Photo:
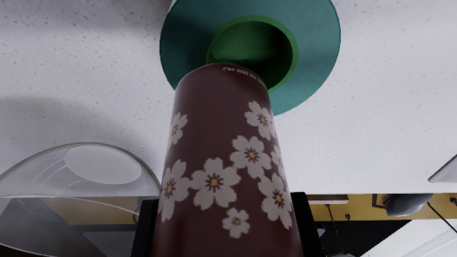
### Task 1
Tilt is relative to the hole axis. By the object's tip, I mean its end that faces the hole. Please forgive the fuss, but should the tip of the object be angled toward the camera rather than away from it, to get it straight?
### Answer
No
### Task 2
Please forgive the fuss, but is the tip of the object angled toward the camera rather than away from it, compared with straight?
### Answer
Yes
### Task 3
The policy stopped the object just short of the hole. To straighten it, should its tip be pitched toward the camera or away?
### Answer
Its tip should be pitched away from the camera.
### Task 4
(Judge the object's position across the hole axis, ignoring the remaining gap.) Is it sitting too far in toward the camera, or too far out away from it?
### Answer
Too far out away from it
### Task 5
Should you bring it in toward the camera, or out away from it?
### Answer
In toward the camera
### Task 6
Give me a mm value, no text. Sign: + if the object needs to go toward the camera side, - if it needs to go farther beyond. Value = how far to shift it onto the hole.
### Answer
6.6
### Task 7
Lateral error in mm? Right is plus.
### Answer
-19.8 mm
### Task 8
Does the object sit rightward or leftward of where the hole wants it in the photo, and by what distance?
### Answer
Leftward, 19.8 mm
